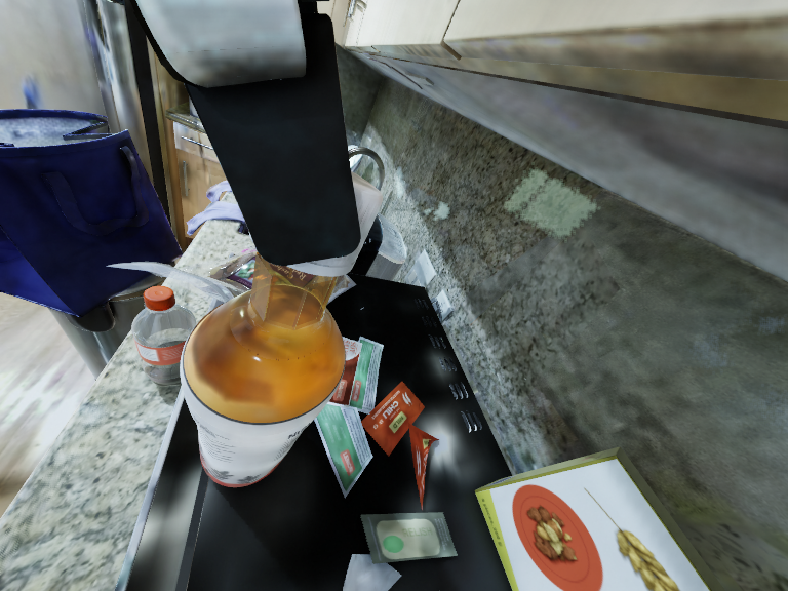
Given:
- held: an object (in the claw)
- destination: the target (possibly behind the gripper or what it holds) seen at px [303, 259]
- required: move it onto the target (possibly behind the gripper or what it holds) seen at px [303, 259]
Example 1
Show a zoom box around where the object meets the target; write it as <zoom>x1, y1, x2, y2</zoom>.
<zoom>230, 160, 400, 330</zoom>
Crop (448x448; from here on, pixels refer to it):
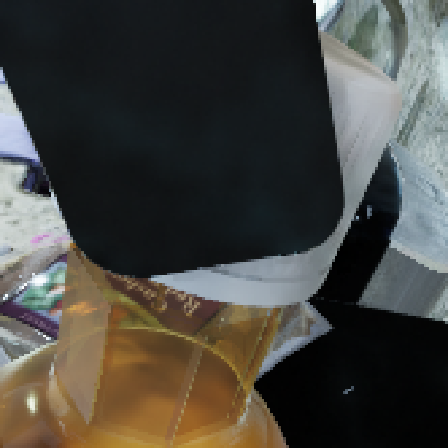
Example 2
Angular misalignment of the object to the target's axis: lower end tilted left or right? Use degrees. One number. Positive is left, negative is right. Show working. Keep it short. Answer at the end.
Lower end at (200, 229)
10 mm back along its center line: (227, 150)
If it were straight, that would be at (221, 155)
The difference has a component of 4.5 px right
At about 9.97 px/mm, that's 4.5 / 9.97 = 0.5 mm
Its top leans asin(0.5 / 10) = 3° that way, so its lower end points left
Answer: 3
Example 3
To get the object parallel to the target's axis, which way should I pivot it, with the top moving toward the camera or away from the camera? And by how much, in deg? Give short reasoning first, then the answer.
Lower end at (200, 229)
10 mm back along its center line: (227, 150)
If it were straight, that would be at (221, 155)
The difference has a component of 7.8 px away from the camera
At about 4.4 px/mm, that's 7.8 / 4.4 = 1.8 mm
Its top leans asin(1.8 / 10) = 10° that way, so its lower end points toward the camera
Answer: Toward, 10°
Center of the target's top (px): (193, 260)
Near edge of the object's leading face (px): (184, 293)
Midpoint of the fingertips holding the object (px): (237, 191)
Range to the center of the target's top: 8.1 cm
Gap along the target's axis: 4.3 mm
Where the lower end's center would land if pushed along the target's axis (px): (193, 257)
